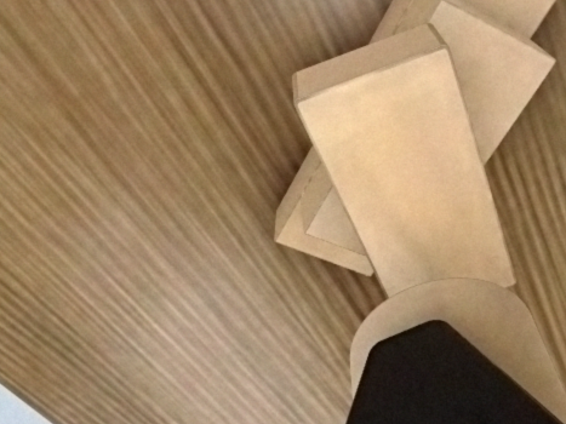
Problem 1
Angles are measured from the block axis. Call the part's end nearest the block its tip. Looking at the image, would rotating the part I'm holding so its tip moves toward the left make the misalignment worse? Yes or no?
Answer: No

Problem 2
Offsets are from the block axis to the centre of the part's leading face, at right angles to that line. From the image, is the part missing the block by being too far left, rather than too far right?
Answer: Yes

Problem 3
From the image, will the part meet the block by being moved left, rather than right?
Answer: No

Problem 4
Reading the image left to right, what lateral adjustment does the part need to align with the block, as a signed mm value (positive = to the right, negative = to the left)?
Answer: +4.1 mm

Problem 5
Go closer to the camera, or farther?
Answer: Closer.
